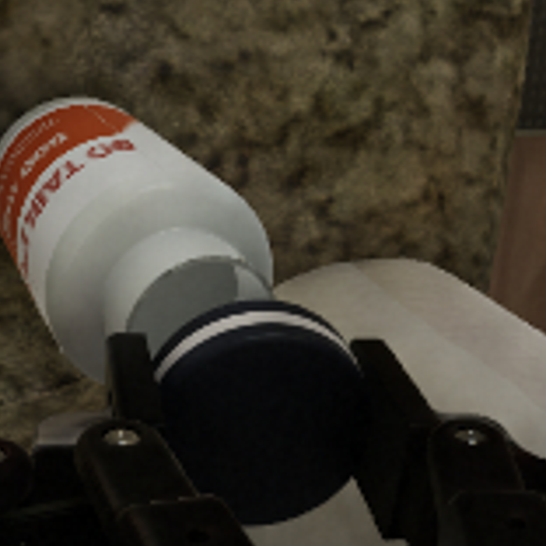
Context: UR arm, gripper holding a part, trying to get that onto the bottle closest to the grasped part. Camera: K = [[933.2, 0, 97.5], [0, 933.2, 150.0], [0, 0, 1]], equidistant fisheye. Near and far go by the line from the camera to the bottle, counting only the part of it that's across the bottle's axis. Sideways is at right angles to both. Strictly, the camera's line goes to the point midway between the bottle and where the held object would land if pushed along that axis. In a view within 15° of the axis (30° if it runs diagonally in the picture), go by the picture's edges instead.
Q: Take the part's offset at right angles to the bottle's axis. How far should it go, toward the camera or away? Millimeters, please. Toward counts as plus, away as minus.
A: +8.2 mm

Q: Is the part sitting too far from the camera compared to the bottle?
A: Yes

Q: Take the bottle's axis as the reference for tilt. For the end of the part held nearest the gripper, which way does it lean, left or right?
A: left

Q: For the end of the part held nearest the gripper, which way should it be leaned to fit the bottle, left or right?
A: right

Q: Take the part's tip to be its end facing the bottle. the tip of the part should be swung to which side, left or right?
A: left
